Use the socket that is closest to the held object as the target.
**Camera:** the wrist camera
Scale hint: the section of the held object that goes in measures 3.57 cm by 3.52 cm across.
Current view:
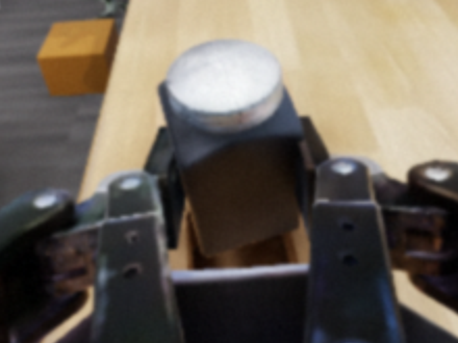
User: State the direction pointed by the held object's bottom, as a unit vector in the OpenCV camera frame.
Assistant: [0.09, 0.71, 0.70]
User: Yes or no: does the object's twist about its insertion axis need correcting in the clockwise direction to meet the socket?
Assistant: Yes
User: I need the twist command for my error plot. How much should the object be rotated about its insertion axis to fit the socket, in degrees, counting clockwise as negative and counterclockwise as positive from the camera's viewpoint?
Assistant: -11°
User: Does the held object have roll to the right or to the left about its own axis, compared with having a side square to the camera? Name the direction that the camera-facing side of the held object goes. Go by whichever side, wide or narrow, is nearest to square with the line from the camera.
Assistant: right
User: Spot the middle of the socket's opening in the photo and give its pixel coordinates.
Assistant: (240, 249)
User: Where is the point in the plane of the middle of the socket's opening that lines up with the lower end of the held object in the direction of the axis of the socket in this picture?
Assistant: (238, 206)
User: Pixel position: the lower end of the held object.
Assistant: (237, 200)
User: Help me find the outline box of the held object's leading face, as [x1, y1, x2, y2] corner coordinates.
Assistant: [179, 150, 302, 260]
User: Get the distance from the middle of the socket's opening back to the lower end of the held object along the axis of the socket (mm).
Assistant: 4 mm
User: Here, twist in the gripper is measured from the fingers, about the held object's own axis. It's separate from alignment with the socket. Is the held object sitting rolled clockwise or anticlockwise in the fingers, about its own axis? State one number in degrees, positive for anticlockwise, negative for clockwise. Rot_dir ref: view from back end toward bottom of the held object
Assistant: 15
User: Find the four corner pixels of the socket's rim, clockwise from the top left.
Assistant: (185, 212), (283, 200), (306, 294), (188, 308)
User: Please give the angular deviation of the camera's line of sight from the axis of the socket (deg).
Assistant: 33°
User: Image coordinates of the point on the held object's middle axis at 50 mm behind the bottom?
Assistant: (229, 110)
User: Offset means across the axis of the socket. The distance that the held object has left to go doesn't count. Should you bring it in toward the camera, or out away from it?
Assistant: In toward the camera
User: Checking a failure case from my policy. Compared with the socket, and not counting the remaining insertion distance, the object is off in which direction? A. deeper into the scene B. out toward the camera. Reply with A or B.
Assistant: A
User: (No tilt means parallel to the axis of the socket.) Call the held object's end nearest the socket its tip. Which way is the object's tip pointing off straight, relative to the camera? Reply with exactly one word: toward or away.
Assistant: away
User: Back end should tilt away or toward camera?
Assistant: away
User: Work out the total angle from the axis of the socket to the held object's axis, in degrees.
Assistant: 8°
